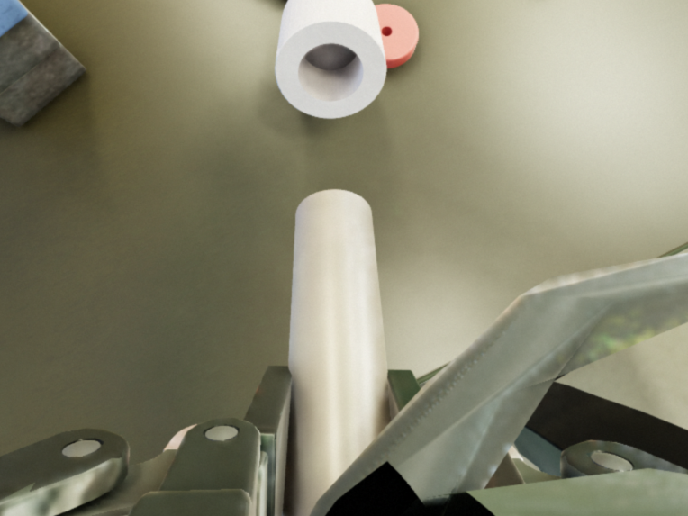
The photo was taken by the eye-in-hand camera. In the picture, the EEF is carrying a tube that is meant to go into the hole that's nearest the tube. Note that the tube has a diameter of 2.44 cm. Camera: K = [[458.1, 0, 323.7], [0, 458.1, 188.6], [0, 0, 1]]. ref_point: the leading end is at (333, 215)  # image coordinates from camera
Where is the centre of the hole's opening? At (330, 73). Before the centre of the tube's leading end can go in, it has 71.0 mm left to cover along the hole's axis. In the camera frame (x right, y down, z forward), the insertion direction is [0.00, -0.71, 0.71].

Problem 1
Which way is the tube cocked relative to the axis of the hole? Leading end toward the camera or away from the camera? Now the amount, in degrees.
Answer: Toward, 1°
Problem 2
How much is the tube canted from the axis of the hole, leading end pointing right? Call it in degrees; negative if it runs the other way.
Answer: 0
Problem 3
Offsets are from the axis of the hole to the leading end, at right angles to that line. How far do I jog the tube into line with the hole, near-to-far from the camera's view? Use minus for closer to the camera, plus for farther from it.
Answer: -8.9 mm
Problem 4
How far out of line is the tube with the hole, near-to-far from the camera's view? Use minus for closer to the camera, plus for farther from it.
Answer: +8.9 mm
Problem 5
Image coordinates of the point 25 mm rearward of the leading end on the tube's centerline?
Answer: (335, 281)
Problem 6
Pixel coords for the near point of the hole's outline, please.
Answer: (330, 43)
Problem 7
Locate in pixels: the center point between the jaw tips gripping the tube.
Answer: (338, 410)
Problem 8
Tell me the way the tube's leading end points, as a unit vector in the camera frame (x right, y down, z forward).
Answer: [0.00, -0.72, 0.69]
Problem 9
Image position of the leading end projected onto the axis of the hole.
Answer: (333, 196)
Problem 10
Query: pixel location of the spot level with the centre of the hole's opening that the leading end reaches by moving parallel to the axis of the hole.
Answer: (331, 92)
